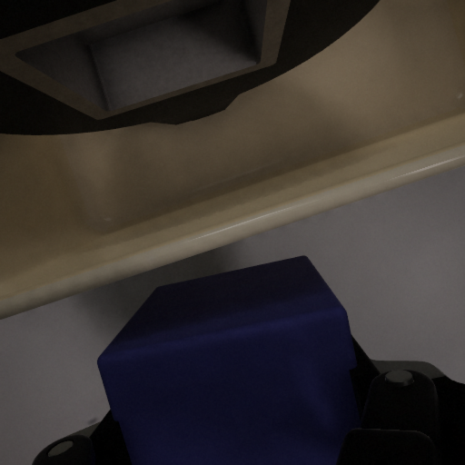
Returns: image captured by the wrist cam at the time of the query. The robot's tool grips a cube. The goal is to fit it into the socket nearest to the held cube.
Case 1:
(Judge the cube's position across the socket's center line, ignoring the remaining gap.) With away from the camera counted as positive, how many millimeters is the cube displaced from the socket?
-3 mm
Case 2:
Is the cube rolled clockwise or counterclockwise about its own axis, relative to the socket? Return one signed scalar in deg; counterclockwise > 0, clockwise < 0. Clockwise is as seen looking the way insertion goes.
1.3
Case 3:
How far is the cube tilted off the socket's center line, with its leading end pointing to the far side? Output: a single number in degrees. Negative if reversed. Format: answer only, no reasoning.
-3.0
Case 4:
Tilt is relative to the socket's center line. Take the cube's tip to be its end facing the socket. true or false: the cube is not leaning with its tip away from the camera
true
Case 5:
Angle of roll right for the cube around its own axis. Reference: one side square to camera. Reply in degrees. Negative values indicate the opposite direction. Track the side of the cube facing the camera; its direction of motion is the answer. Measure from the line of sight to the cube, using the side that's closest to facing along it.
-7.6
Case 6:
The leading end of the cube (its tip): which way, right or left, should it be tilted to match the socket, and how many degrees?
Left, 3.3°
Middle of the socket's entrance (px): (166, 59)
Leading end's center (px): (224, 293)
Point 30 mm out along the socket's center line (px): (195, 157)
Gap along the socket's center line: 72 mm
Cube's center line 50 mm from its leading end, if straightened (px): (270, 442)
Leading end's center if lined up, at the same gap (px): (235, 288)
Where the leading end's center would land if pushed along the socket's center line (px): (153, 58)
